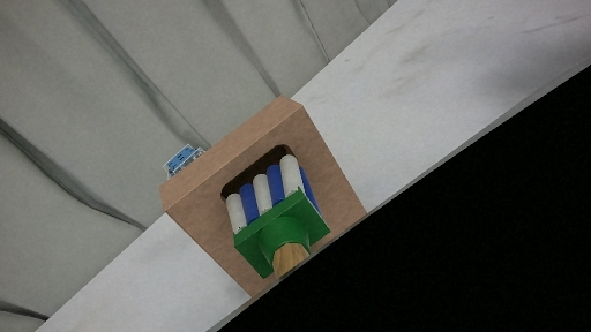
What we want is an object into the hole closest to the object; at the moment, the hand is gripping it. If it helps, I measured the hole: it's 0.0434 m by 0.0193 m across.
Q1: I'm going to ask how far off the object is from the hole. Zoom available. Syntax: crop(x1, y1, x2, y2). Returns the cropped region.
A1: crop(200, 132, 400, 332)
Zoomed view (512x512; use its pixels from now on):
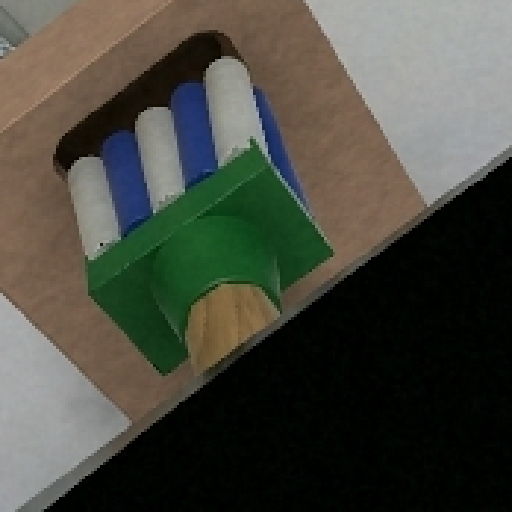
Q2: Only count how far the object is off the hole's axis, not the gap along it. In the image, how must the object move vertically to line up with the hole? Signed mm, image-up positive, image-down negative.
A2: +2.5 mm
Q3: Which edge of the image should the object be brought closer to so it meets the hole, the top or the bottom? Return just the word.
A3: top
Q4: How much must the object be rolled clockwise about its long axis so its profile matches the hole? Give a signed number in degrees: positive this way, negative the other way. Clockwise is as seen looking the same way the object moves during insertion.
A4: 1
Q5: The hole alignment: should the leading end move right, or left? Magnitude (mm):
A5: 0.8 mm left
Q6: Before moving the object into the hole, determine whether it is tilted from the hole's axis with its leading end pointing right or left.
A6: Right
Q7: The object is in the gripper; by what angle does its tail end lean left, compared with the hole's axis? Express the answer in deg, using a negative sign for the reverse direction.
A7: 12
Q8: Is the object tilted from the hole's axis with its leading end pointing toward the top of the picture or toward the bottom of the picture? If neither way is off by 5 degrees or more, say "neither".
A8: neither
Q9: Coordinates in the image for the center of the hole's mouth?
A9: (154, 118)
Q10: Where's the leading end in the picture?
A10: (167, 139)
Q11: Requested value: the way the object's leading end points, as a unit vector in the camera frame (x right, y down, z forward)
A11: [-0.20, -0.32, 0.93]
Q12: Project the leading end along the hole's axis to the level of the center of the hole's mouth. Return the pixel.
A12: (158, 129)
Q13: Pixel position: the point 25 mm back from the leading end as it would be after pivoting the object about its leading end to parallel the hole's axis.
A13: (214, 194)
